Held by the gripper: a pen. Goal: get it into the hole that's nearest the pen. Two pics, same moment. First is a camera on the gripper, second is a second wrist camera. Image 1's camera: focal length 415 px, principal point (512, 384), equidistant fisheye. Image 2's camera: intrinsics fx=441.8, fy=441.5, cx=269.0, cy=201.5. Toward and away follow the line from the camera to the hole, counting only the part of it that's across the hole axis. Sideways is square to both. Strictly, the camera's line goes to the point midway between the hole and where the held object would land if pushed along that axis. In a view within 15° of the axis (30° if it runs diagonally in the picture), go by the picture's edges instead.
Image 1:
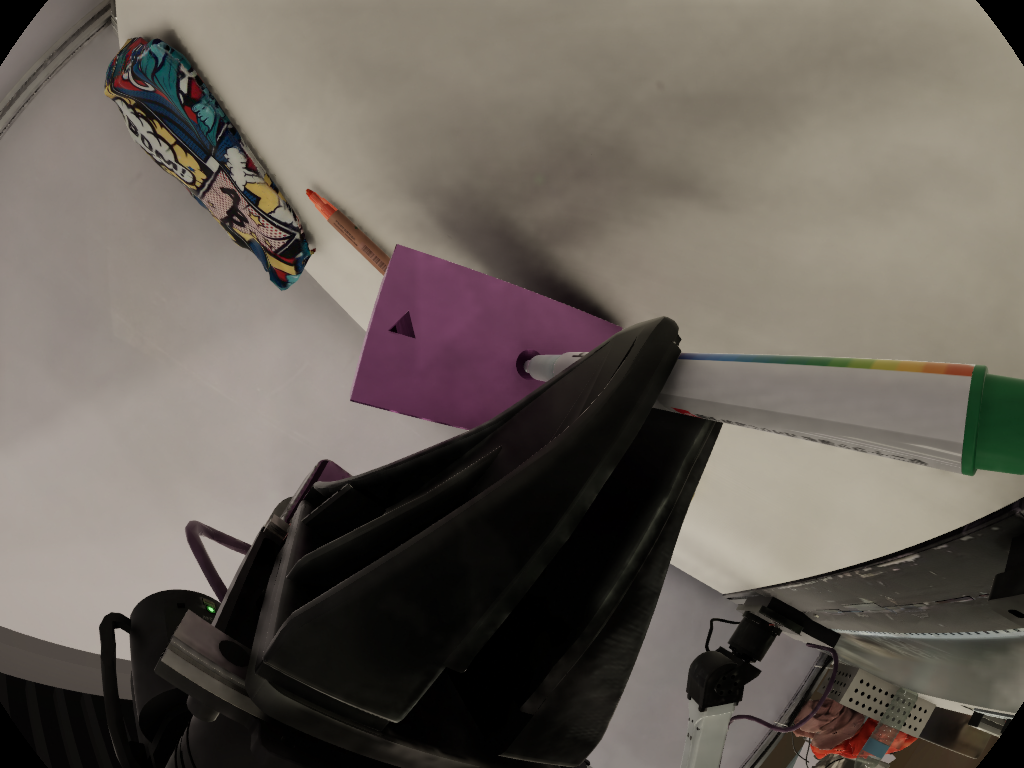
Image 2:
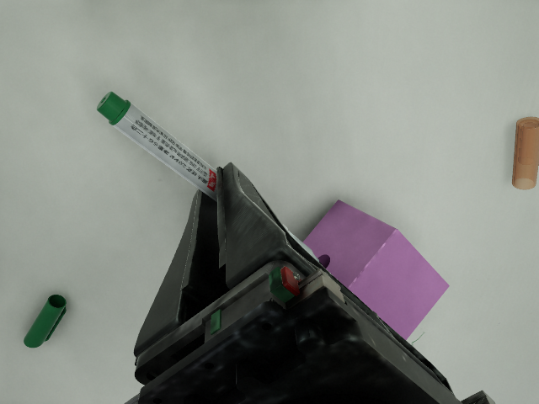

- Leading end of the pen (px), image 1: (525, 366)
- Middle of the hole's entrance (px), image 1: (530, 364)
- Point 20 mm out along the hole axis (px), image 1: (558, 363)
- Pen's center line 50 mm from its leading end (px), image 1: (602, 374)
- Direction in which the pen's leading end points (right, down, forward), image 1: [-0.33, -0.08, 0.94]
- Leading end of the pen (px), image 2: (320, 265)
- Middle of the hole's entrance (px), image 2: (321, 263)
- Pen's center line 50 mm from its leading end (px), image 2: (257, 217)
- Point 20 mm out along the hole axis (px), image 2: (298, 242)
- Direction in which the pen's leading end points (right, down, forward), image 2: [0.64, 0.52, 0.56]
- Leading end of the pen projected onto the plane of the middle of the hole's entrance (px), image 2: (320, 266)
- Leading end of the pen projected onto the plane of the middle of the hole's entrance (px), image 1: (525, 366)
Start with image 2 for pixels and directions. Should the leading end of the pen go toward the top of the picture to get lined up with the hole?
Yes
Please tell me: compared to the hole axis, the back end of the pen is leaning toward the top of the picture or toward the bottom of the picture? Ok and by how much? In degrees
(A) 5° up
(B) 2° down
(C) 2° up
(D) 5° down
B
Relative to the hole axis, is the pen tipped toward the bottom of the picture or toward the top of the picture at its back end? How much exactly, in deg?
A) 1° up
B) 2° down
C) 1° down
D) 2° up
B
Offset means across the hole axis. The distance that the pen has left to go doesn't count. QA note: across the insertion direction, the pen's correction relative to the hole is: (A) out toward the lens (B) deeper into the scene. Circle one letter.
B
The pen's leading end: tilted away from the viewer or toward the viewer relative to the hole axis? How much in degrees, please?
Away, 4°
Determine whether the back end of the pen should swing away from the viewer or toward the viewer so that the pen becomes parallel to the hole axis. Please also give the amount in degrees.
Away, 4°
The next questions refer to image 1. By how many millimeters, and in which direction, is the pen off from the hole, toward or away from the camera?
1.9 mm toward the camera
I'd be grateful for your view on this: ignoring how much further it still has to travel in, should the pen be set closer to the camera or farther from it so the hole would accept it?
farther
